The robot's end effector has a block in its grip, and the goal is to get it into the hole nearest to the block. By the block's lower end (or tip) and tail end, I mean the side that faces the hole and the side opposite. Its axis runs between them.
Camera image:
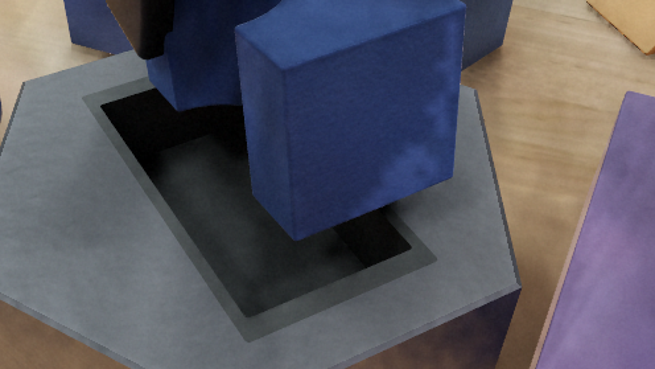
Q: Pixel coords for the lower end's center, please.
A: [286, 125]
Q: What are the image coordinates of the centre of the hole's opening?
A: [244, 171]
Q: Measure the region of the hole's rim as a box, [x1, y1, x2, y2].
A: [99, 60, 414, 318]
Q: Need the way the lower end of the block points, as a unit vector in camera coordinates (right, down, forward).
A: [0.08, 0.73, 0.68]
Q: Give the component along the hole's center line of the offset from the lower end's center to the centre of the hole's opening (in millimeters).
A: 6.2 mm
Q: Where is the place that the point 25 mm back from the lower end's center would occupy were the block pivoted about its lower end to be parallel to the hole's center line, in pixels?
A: [289, 27]
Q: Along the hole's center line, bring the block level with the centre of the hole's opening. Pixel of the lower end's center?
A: [286, 147]
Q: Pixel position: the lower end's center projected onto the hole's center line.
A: [243, 149]
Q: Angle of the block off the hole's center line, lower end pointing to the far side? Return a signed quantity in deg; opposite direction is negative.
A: -5.7
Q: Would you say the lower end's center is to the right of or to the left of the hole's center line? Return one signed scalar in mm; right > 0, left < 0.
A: 9.5
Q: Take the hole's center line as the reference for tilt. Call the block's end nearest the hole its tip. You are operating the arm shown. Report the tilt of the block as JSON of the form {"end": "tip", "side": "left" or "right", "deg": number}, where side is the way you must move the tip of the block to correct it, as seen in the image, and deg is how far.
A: {"end": "tip", "side": "left", "deg": 4.8}
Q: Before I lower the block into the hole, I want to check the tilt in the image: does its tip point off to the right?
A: Yes
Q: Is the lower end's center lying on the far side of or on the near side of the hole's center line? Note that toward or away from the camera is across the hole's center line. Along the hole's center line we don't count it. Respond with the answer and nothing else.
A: far side
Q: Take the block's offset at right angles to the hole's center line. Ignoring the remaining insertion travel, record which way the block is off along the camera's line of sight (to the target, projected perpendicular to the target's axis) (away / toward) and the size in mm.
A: Away, 8.4 mm
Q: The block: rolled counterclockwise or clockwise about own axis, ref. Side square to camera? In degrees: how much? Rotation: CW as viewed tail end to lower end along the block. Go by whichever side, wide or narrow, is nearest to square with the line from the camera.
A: counterclockwise, 26.5°
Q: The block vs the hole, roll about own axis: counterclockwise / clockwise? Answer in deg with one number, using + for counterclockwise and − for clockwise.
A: -0.7
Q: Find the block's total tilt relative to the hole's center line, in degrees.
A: 7.5°
